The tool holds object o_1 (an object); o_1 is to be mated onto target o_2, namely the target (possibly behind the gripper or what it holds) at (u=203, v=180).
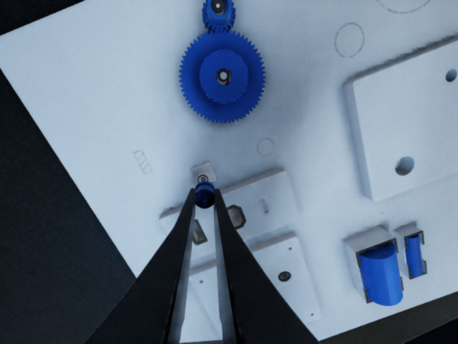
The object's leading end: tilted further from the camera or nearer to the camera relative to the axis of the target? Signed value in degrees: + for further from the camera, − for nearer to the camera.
0
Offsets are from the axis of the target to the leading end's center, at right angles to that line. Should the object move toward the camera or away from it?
toward
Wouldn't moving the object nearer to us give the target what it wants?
Yes
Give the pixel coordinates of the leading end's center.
[204, 190]
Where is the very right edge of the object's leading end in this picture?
[215, 191]
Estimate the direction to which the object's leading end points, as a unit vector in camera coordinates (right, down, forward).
[-0.11, -0.28, 0.95]
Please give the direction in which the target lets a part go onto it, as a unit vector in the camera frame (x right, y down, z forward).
[-0.08, -0.28, 0.96]
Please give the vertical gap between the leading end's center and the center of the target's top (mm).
16.2
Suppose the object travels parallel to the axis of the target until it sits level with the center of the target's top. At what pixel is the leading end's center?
[205, 182]
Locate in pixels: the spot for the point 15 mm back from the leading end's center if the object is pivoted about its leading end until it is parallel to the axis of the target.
[204, 199]
